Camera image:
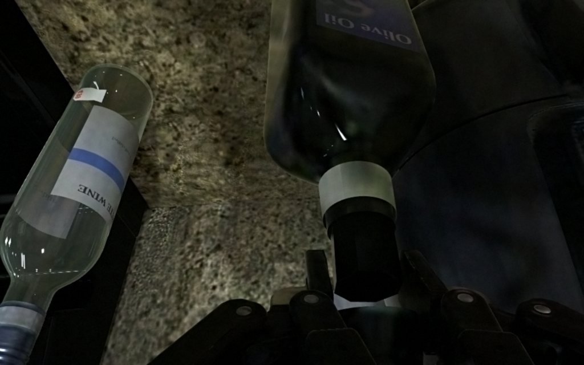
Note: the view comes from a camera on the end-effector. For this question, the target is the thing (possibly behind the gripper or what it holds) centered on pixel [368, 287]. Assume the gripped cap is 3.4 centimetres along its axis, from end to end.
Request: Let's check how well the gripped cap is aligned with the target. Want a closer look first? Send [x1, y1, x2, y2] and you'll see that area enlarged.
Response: [300, 225, 440, 365]
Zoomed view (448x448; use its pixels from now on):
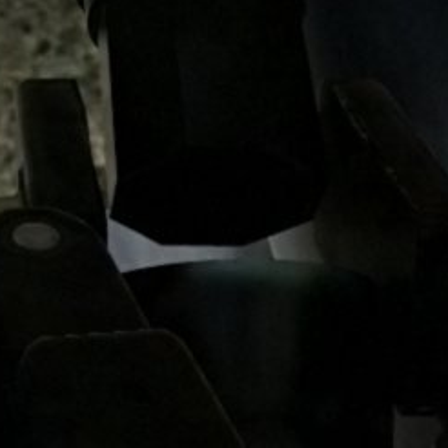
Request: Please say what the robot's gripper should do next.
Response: Tilt the gripped cap's rear end 11° toward the camera, pivoting on its leading end. Move the gripped cap 4.6 mm away from the camera. Then slide it straight on.
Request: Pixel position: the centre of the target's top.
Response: [217, 199]
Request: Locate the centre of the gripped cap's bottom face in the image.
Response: [225, 294]
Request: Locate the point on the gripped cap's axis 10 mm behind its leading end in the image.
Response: [234, 394]
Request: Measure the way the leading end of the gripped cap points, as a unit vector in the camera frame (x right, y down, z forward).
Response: [0.00, -0.87, 0.50]
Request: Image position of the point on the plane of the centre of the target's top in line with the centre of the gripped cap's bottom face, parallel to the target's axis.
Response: [212, 180]
